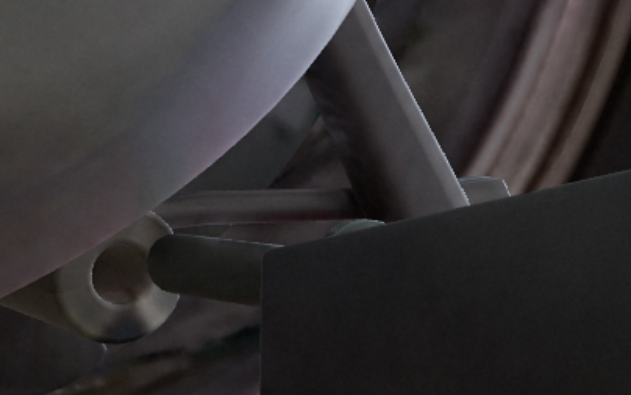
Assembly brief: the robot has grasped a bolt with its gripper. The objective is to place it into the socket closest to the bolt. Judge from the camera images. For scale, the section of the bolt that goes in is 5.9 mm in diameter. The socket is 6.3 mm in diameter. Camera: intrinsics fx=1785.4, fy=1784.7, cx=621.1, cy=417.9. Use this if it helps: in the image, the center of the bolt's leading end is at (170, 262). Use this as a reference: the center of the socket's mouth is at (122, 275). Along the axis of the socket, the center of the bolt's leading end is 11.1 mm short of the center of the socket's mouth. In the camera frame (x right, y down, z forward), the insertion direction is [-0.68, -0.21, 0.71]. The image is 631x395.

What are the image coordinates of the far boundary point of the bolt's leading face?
(196, 270)

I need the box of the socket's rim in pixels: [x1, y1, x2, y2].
[93, 244, 150, 305]

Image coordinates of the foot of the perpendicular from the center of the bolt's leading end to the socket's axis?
(175, 292)

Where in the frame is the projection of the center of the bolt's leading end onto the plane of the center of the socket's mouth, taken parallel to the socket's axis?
(118, 247)

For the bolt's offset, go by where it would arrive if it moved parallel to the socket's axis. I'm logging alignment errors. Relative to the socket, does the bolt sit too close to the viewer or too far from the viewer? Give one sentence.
It sits too close to the viewer.

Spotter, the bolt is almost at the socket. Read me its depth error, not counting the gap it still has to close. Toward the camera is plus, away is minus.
+1 mm

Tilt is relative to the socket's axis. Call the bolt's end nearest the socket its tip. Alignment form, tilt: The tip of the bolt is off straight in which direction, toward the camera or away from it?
The tip is off straight by 2° away from the camera.

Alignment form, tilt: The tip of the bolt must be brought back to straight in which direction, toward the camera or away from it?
The tip must be brought back 2° toward the camera.

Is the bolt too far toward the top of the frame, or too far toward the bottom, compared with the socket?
Too far toward the top

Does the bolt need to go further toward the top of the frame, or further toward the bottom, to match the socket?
Further toward the bottom

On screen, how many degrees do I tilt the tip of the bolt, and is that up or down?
4°, up

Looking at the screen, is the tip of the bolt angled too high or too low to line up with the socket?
Too low
